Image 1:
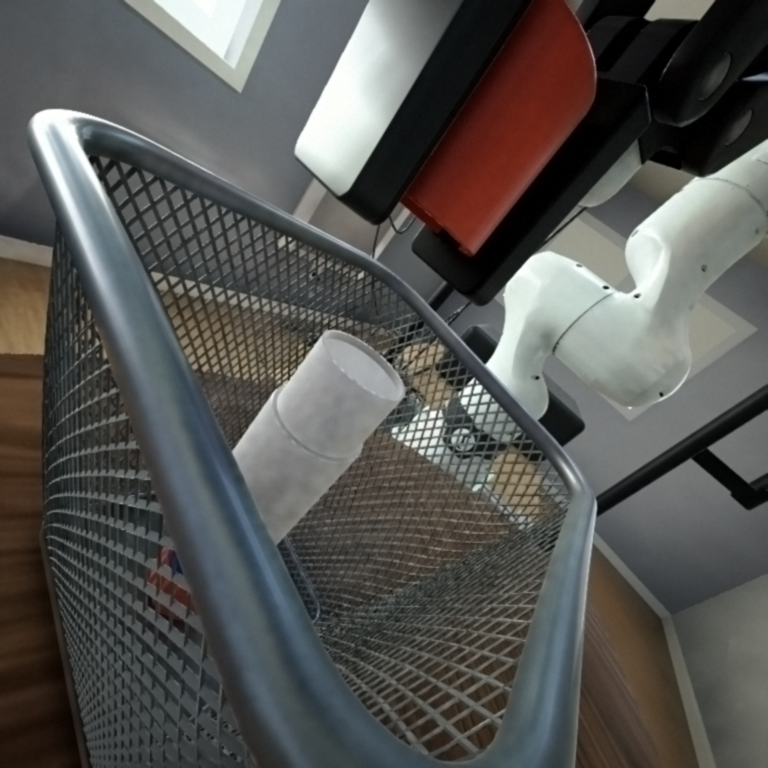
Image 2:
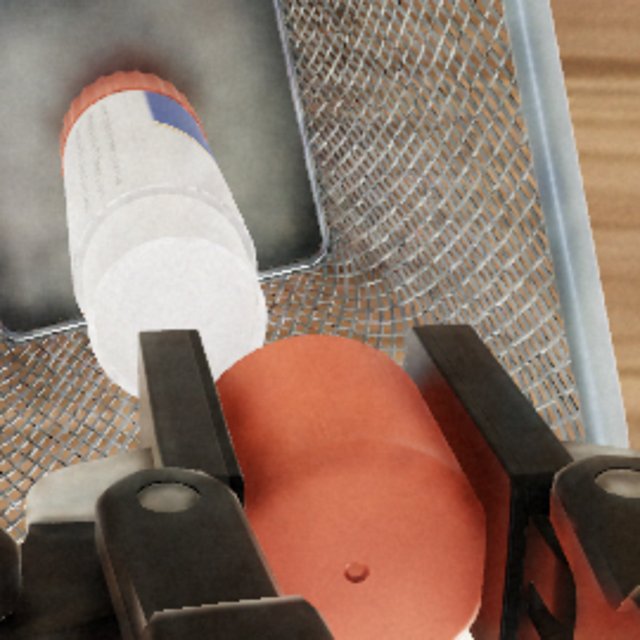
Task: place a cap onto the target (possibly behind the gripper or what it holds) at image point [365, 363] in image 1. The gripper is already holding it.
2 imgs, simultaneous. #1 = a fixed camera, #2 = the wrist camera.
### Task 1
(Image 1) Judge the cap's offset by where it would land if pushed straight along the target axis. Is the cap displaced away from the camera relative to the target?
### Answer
No
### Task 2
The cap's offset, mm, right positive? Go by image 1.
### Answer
-11.0 mm
